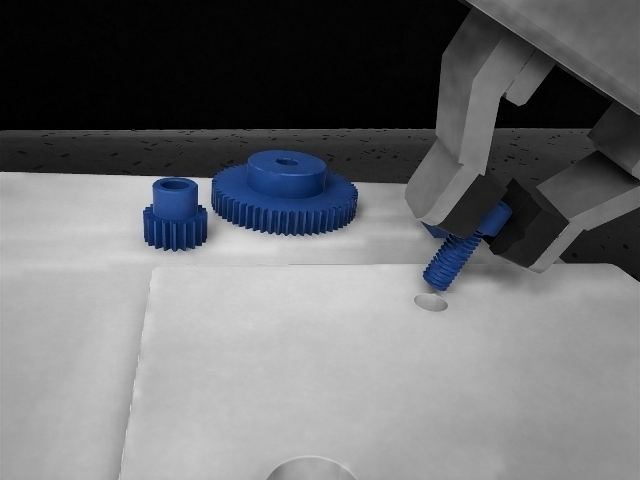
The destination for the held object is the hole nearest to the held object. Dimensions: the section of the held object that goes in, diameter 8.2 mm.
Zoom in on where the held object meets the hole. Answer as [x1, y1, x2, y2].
[370, 220, 500, 350]
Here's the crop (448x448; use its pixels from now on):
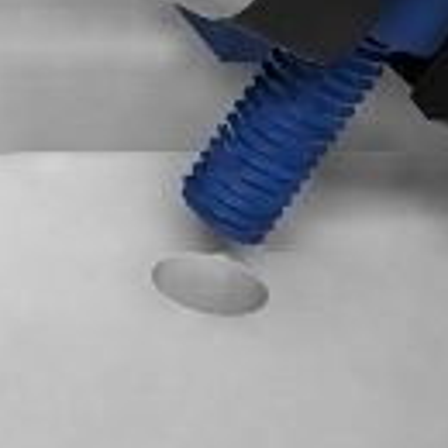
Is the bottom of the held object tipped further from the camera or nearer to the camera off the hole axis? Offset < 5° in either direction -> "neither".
Nearer
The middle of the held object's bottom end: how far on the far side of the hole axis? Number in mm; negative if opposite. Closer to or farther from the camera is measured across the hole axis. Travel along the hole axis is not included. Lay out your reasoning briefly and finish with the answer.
Bottom at [220, 213], hole at [210, 282]
Gap along the axis ≈ 2.6 mm
Pushed straight in, it lands at [215, 241]
Its miss has a component of 41.5 px further from the camera
Scale that way ≈ 5.96 px/mm
Offset = 41.5 / 5.96 = 7.0 mm
Answer: 7.0
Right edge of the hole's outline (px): [267, 295]
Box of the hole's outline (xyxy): [153, 253, 267, 313]
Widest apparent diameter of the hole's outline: 115 px
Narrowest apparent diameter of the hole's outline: 56 px
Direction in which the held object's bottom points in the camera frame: [-0.47, 0.81, 0.37]
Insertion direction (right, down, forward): [-0.10, 0.90, 0.42]
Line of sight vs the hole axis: 60°
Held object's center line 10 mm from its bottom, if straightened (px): [244, 104]
